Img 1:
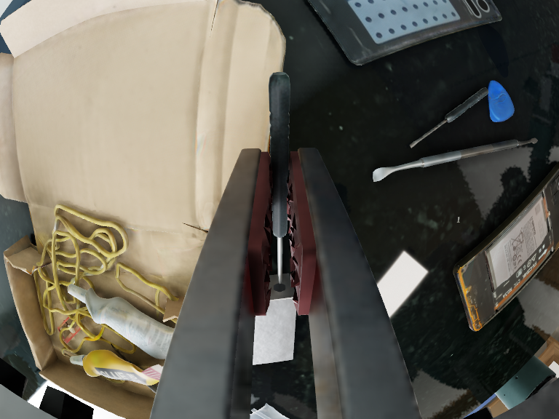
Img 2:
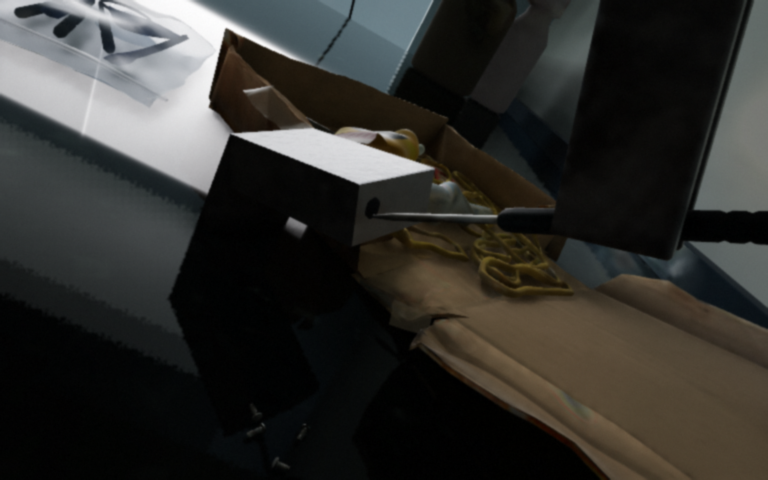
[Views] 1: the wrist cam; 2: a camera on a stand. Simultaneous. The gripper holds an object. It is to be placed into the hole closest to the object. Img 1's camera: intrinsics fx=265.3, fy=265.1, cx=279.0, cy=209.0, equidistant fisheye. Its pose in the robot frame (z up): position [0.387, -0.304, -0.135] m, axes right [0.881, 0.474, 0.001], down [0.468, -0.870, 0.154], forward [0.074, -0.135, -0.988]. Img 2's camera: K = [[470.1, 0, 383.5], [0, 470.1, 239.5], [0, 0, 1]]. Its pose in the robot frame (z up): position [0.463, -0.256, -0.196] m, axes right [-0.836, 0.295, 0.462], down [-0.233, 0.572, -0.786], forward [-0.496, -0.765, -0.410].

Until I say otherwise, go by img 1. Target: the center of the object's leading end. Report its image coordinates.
x=280, y=283

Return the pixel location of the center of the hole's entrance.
x=279, y=287

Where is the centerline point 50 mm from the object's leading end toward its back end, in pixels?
x=279, y=192

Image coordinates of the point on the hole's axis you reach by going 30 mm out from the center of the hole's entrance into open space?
x=279, y=226

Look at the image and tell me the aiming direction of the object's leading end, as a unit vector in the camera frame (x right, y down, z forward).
[0.01, 0.72, 0.69]

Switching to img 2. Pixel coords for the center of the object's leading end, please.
x=373, y=216

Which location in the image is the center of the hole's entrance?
x=372, y=208

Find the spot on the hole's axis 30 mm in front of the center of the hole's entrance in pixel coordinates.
x=482, y=254

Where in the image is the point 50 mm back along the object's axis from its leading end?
x=597, y=222

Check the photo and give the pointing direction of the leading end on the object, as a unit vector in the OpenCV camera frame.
[-0.81, -0.05, 0.59]

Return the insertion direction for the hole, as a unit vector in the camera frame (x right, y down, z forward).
[-0.76, -0.35, 0.54]

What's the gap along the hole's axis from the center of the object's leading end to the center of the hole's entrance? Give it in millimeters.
1 mm

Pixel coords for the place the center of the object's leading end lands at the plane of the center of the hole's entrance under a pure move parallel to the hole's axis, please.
x=370, y=215

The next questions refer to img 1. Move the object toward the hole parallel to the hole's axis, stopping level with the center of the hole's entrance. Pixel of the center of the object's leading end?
x=280, y=284

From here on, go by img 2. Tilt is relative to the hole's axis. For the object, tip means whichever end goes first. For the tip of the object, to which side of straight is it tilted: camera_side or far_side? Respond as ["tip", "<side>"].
["tip", "far_side"]

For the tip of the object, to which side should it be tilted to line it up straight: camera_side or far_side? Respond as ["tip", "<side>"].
["tip", "camera_side"]

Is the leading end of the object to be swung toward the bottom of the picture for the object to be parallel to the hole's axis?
No
